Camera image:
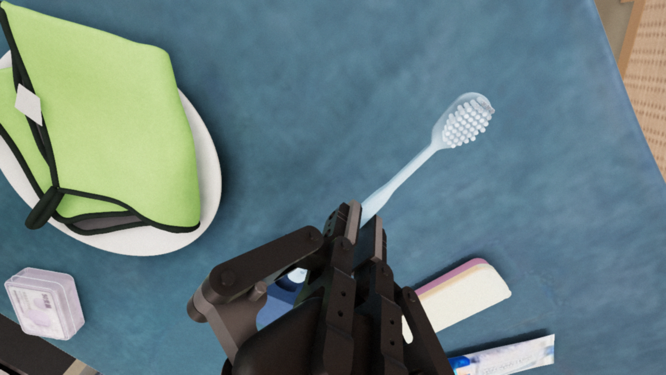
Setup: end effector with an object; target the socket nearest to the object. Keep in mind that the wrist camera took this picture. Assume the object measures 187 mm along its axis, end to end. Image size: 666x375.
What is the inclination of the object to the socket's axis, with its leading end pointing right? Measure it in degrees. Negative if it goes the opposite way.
-14
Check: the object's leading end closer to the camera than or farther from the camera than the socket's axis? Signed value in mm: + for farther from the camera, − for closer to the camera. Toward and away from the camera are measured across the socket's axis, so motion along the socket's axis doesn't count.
-6.9
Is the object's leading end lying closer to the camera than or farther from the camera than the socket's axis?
closer
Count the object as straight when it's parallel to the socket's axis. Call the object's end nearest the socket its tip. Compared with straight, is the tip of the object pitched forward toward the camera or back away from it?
The tip is pitched back away from the camera.
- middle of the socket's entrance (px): (286, 284)
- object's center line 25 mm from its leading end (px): (308, 265)
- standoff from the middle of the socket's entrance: 13.8 mm
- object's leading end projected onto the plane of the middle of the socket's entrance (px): (285, 290)
